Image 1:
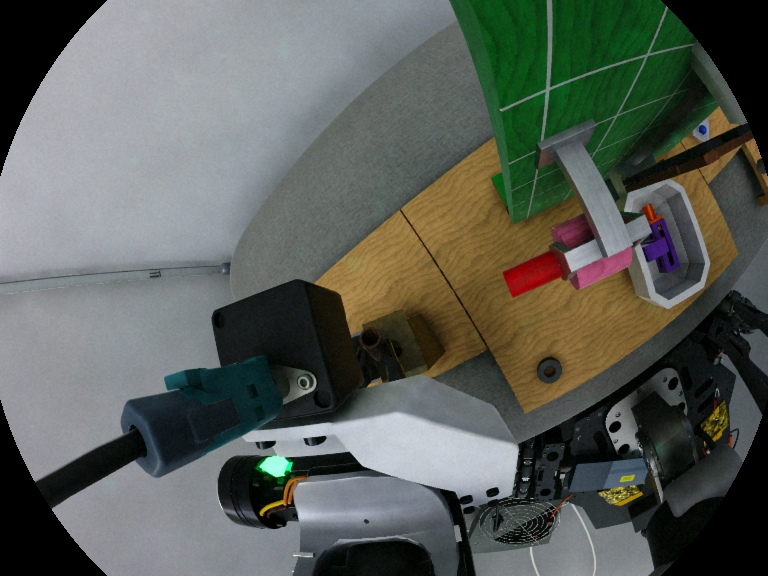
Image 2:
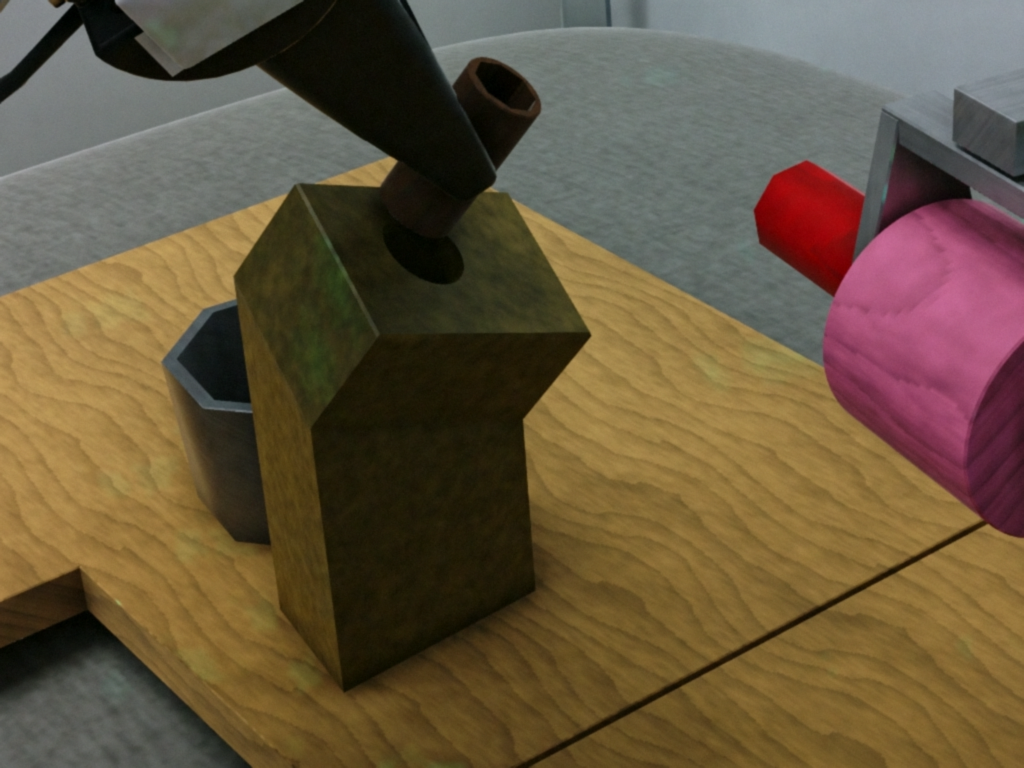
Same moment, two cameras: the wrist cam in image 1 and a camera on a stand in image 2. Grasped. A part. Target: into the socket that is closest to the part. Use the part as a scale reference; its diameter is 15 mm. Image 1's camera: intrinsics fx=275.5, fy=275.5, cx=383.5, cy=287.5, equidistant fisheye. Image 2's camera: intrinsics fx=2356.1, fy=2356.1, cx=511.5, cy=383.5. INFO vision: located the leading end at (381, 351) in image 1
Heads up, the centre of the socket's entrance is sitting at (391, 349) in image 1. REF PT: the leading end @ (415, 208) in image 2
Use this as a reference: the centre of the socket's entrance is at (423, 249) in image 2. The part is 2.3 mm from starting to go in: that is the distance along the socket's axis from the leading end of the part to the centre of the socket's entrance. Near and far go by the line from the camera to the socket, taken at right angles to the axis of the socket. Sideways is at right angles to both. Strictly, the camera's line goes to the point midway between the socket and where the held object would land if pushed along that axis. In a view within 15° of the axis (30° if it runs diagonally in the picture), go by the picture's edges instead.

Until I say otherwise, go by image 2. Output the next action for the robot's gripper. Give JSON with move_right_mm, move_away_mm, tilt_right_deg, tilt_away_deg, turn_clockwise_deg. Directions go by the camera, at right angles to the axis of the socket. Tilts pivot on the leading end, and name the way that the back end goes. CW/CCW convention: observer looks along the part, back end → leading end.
{"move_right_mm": 5.4, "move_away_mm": -5.5, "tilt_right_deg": -1, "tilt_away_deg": -4, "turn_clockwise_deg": 0}
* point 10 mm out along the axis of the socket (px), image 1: (389, 346)
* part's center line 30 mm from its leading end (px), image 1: (369, 337)
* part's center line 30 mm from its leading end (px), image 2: (505, 86)
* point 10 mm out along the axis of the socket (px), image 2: (451, 211)
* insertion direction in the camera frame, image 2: [-0.51, 0.63, 0.58]
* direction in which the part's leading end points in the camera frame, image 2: [-0.54, 0.66, 0.53]
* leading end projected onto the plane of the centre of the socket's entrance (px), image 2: (409, 217)
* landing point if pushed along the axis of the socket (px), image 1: (381, 352)

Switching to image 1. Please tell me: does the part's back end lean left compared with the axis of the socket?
yes

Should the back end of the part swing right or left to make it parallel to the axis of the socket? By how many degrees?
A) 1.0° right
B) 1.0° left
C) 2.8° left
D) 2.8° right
D
